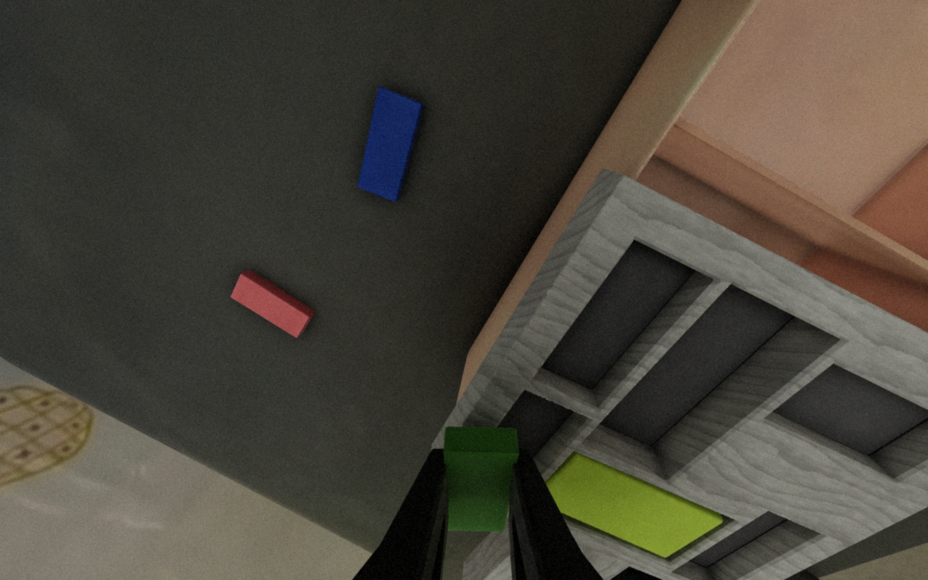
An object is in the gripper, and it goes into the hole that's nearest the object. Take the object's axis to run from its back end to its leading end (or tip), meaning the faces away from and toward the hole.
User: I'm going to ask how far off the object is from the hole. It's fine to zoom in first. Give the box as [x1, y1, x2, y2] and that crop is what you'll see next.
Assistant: [380, 260, 700, 580]
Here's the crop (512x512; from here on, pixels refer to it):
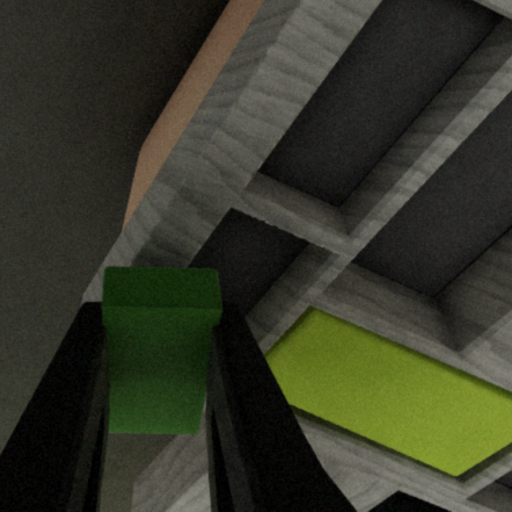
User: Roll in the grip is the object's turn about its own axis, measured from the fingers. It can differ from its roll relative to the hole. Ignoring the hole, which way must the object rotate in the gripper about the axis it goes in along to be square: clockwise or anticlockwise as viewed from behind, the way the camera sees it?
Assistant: anticlockwise
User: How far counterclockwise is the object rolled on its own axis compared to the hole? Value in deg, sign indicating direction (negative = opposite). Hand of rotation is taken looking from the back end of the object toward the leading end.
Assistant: +23
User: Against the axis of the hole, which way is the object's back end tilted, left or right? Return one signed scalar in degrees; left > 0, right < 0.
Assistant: -5
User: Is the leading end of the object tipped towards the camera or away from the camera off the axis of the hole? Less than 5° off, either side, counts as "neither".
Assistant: towards
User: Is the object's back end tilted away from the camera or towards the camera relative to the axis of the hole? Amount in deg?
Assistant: away, 7°
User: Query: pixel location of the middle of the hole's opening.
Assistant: (222, 307)
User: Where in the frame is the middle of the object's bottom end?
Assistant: (155, 336)
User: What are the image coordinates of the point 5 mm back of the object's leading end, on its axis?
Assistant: (156, 364)
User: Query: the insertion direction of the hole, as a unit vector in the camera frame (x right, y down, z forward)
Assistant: [0.11, -0.43, 0.90]
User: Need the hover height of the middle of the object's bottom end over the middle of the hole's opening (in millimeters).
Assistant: 8 mm
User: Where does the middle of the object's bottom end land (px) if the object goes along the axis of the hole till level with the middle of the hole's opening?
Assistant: (158, 301)
